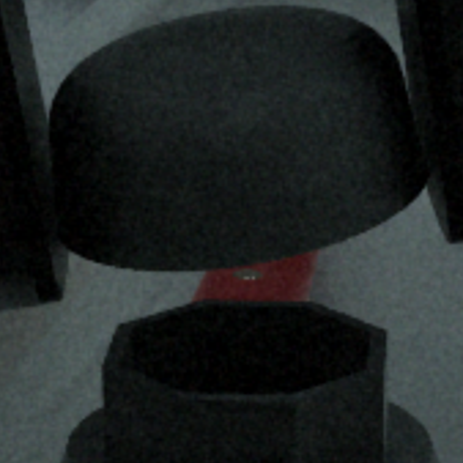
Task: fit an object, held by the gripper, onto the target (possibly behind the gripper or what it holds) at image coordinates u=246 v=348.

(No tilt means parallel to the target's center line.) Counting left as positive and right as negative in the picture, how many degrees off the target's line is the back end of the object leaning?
8°

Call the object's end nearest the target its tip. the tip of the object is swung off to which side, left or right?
right

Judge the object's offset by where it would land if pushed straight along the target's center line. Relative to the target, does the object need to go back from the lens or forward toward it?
Back from the lens, 2 mm.

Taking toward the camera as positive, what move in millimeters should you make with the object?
-2 mm

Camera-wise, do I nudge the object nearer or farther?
farther

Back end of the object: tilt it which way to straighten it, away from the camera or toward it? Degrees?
Away from the camera, 3°
